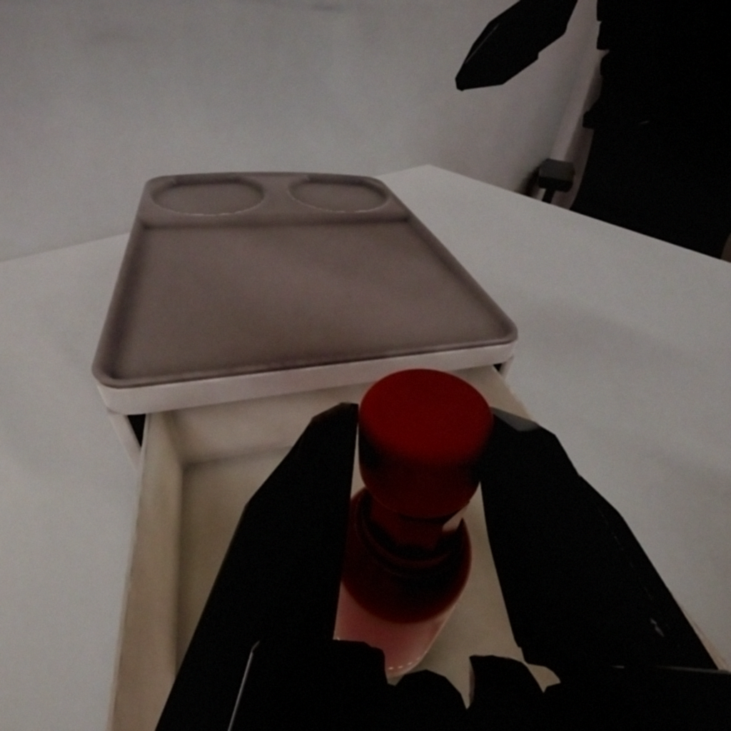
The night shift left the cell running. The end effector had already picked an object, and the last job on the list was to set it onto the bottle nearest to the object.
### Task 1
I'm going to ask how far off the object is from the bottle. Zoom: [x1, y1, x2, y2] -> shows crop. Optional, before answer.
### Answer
[320, 380, 500, 560]
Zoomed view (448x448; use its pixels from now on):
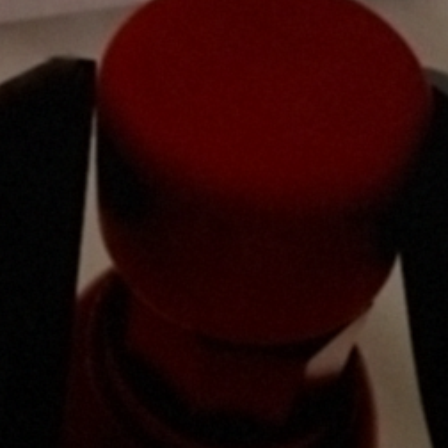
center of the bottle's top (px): (255, 245)
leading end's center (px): (246, 208)
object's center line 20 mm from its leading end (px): (265, 71)
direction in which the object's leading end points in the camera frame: [0.00, 0.77, 0.64]
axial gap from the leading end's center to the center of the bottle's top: 3 mm
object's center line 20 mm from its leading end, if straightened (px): (285, 74)
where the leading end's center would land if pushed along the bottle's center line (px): (240, 227)
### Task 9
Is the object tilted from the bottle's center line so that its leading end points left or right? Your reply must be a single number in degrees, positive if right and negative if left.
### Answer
5
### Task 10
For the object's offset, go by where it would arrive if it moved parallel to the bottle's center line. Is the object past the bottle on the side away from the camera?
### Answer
Yes
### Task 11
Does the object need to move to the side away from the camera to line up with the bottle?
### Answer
No
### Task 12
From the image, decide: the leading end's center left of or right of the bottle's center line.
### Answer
left
